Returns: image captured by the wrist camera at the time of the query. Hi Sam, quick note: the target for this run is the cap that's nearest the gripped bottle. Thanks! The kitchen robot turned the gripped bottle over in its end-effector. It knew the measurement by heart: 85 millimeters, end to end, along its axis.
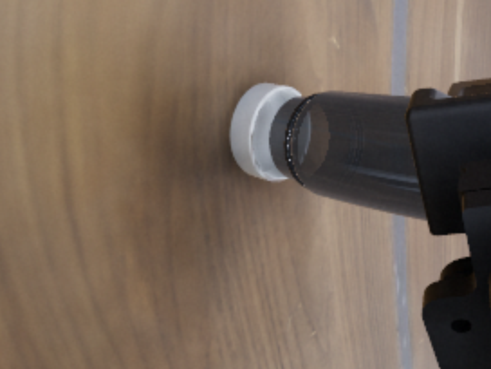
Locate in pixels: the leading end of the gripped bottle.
[301, 138]
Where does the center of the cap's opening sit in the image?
[283, 134]
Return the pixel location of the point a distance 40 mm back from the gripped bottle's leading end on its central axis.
[388, 153]
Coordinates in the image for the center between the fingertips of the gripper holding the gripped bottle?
[480, 137]
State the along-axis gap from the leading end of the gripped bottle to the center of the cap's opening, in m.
0.009 m
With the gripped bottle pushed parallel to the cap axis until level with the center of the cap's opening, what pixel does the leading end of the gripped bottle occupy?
[283, 134]
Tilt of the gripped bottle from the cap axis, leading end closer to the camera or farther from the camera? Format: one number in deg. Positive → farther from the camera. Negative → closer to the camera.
9
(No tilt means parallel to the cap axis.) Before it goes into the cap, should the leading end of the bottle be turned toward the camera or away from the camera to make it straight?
toward
